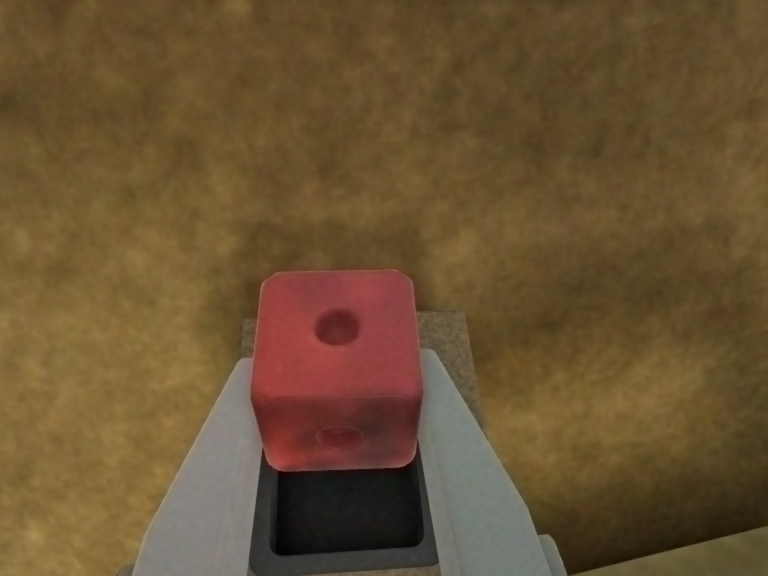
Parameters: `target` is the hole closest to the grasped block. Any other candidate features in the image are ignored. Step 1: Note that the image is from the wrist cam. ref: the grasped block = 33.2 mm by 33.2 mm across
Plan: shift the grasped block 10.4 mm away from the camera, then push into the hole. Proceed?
Not yet. That move goes the wrong way. Tilt the grasped block's tail end 4.7° towards the camera, pivoting on its leading end. Shift the grasped block 10.4 mm towards the camera. Then slide it straight in.

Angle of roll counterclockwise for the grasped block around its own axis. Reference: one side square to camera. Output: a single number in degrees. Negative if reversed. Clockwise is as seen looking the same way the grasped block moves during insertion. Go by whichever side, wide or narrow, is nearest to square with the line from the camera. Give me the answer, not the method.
-2.7

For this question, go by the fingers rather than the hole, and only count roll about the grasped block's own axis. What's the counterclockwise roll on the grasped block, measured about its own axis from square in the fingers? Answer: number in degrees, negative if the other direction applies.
-1.6
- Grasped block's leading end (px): (341, 409)
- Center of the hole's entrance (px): (345, 474)
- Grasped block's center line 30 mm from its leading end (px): (337, 334)
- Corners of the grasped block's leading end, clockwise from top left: (278, 355), (403, 352), (413, 470), (269, 475)
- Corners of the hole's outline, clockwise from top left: (273, 411), (410, 404), (425, 546), (268, 556)
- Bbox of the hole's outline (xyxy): [268, 404, 425, 556]
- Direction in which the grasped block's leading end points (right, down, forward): [-0.02, 0.66, 0.75]
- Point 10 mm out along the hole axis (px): (344, 459)
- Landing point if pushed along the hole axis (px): (342, 435)
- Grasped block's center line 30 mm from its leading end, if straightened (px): (339, 344)
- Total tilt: 4.8°
